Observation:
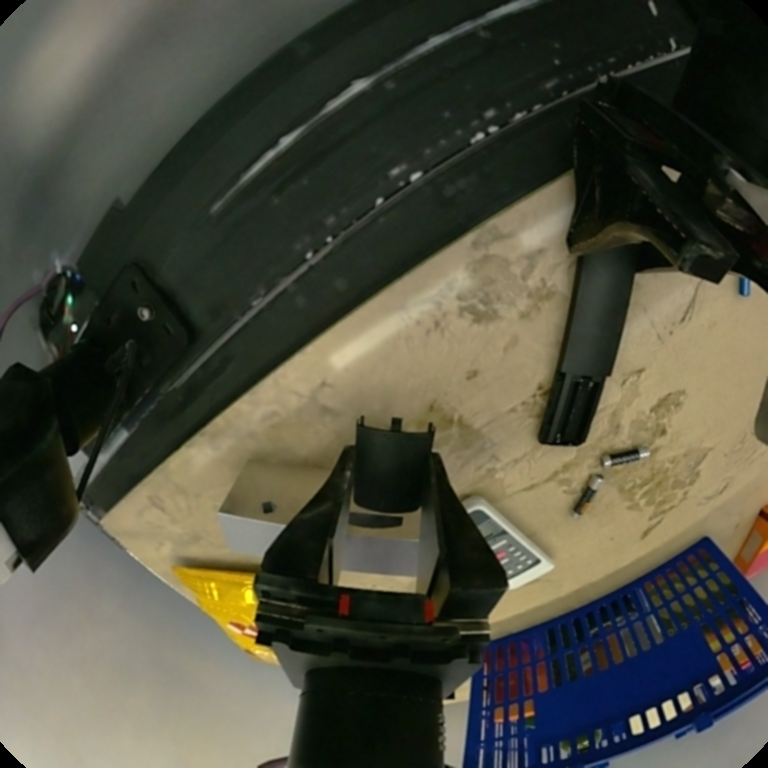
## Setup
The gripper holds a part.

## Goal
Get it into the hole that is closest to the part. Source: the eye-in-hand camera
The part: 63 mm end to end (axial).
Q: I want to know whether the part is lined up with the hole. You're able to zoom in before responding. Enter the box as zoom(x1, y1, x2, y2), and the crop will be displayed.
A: zoom(310, 360, 530, 580)
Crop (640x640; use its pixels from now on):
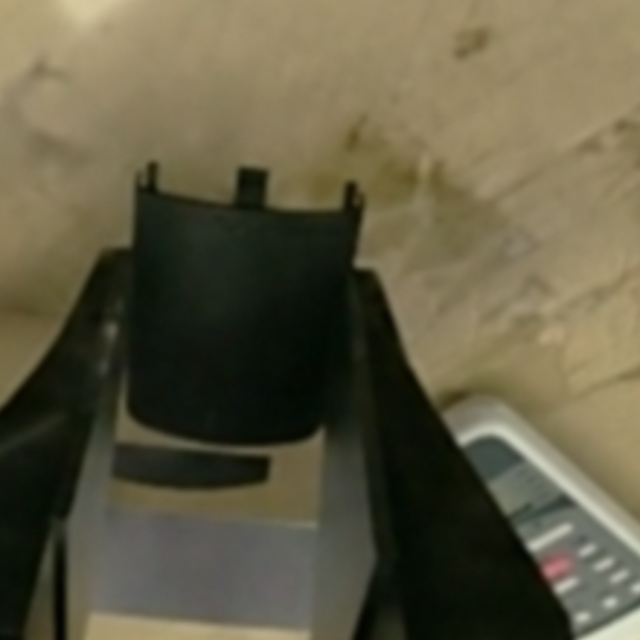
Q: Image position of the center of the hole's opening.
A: (171, 467)
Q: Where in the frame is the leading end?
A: (221, 435)
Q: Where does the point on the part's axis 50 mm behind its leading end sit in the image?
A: (246, 227)
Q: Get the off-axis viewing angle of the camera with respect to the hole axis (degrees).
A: 42.5 degrees
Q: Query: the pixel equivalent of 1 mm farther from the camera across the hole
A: 3.4
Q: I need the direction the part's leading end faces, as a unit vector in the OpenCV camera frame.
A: [-0.08, 0.89, 0.45]
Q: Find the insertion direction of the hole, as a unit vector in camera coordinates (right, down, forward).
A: [-0.06, 0.90, 0.43]
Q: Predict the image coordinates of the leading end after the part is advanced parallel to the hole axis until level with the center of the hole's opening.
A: (214, 502)
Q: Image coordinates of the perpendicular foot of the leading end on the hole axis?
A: (175, 400)
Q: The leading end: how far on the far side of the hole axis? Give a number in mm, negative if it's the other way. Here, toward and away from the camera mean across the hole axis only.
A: -9.1
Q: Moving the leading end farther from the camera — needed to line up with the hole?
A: yes
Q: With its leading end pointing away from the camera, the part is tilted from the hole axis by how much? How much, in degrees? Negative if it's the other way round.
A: 1.0
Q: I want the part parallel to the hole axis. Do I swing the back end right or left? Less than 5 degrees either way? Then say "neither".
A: neither
